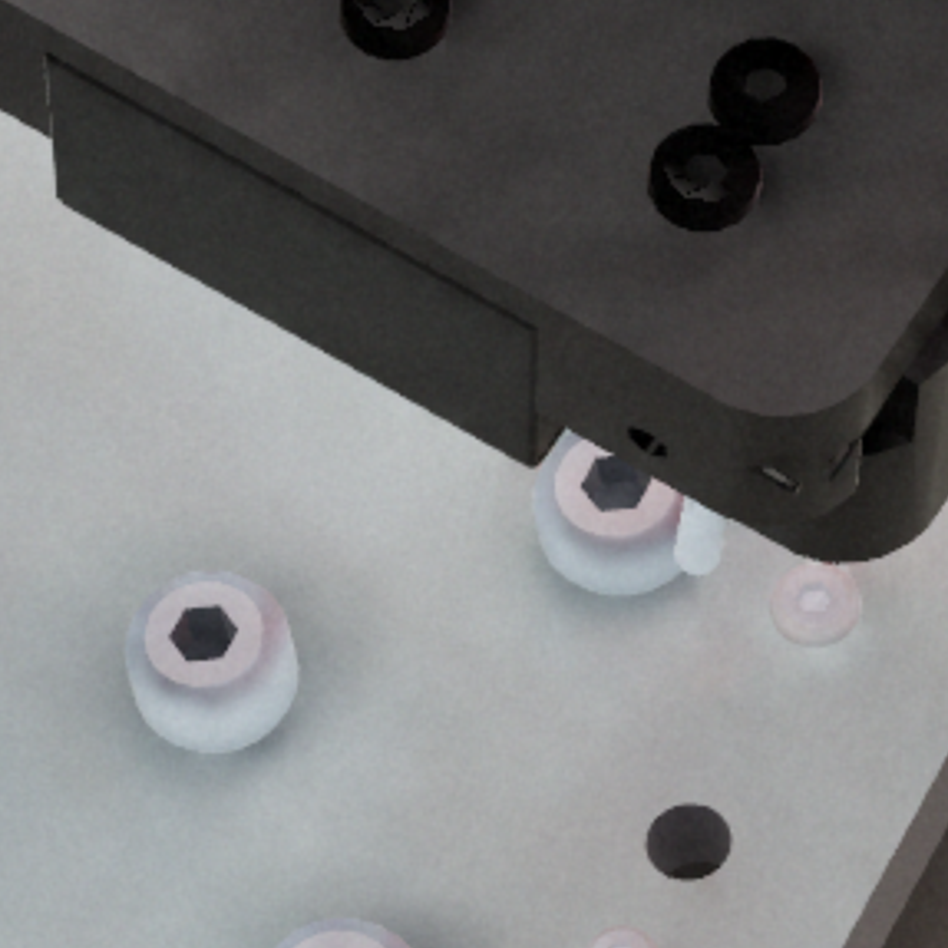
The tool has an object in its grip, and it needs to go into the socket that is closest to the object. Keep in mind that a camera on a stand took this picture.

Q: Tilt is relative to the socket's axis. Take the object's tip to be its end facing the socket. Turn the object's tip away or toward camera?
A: toward

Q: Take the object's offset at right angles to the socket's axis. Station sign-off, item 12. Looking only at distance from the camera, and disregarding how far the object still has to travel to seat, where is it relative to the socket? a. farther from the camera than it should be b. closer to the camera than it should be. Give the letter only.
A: a

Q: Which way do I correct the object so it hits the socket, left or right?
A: left

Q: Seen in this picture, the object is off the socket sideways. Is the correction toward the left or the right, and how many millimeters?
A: Toward the left, 4.0 mm

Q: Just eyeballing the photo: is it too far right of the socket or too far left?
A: It's too far right.

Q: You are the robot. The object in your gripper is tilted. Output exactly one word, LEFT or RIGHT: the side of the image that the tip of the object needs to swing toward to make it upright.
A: RIGHT

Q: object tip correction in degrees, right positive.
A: 8.3
